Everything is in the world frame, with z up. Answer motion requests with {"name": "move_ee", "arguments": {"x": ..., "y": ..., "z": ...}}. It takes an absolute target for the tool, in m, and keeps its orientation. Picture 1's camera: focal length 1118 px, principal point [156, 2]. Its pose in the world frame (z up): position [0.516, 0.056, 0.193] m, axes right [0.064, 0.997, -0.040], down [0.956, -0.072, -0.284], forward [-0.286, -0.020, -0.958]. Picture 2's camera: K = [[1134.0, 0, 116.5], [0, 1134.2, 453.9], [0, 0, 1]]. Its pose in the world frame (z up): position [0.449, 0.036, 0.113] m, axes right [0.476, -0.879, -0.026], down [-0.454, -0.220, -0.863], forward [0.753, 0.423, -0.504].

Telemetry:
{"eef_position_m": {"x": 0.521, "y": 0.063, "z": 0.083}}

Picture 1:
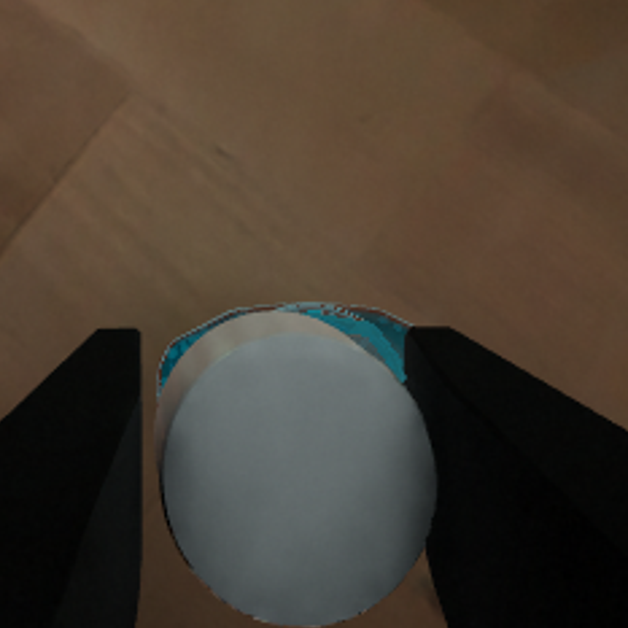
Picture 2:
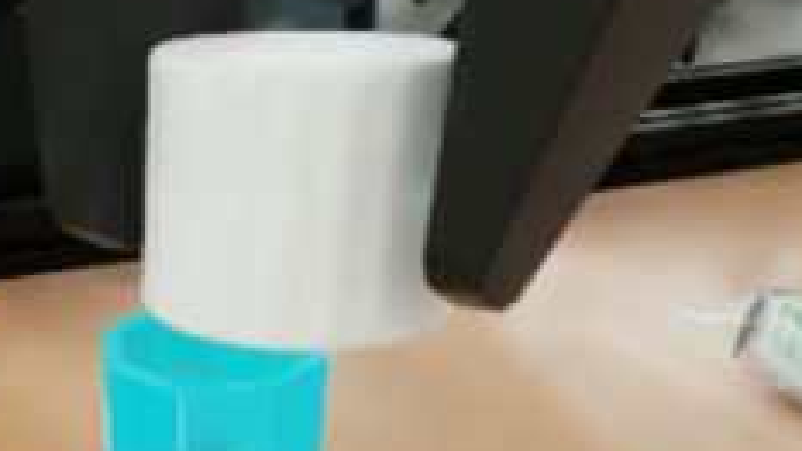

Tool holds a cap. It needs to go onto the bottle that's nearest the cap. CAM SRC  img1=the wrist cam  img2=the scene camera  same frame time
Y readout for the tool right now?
0.063 m

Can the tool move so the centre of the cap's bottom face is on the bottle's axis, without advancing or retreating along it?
{"name": "move_ee", "arguments": {"x": 0.519, "y": 0.069, "z": 0.083}}
